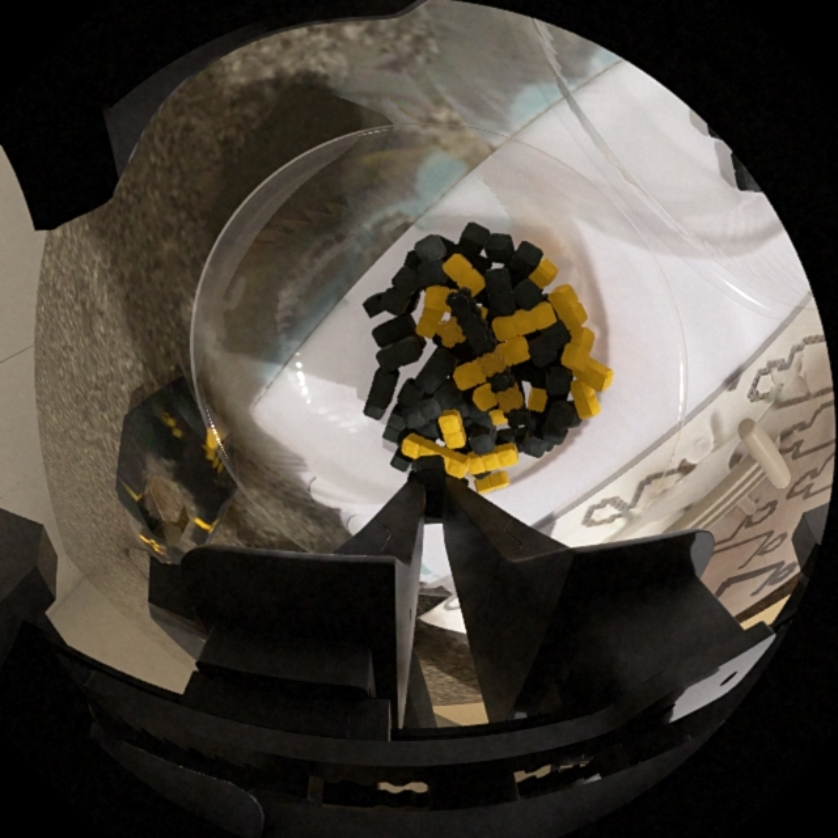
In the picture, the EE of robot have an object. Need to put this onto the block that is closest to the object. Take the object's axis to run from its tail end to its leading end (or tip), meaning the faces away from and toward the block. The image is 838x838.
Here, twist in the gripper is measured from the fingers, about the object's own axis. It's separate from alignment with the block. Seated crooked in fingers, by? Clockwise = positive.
-5.1°
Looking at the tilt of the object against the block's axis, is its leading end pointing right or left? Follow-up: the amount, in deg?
14.8° left
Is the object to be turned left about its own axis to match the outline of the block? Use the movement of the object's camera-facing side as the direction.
Yes
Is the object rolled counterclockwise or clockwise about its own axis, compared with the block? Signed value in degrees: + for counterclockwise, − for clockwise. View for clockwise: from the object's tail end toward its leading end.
-15.2
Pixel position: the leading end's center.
(431,484)
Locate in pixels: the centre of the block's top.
(451,433)
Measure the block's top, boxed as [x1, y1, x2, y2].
[438, 416, 464, 449]
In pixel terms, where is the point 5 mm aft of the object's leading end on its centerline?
(432,495)
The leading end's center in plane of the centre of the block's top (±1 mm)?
No
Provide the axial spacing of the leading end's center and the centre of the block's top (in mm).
31.2
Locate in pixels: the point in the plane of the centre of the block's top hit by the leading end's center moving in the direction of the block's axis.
(446,434)
